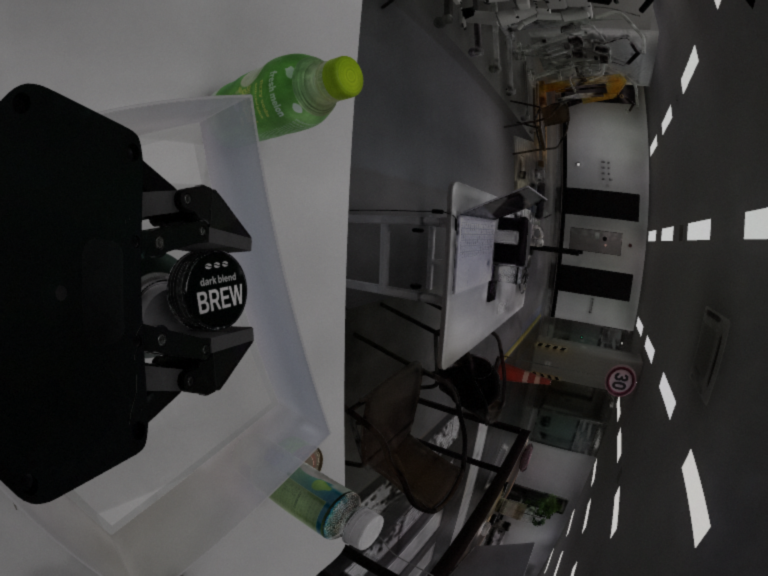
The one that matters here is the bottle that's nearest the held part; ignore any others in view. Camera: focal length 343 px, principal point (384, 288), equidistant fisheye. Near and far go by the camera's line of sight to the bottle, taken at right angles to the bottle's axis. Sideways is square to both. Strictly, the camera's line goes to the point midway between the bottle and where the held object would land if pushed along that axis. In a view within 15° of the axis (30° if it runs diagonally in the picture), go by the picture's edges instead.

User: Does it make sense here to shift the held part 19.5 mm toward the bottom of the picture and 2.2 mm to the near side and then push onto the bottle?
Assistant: Not yet. Tilt the held part's back end 11° toward the bottom of the picture, pivoting on its leading end. Then make that move, and guide it straight on.
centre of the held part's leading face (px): (198, 290)
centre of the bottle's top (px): (173, 321)
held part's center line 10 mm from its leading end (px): (209, 290)
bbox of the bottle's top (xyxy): [143, 288, 202, 353]
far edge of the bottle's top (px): (199, 333)
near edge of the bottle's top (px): (145, 308)
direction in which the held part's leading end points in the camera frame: [-0.89, 0.02, 0.46]
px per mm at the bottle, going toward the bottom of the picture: 2.0
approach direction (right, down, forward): [-0.82, -0.14, 0.55]
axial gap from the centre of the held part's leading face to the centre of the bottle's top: 7.6 mm
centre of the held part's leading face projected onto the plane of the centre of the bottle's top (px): (192, 288)
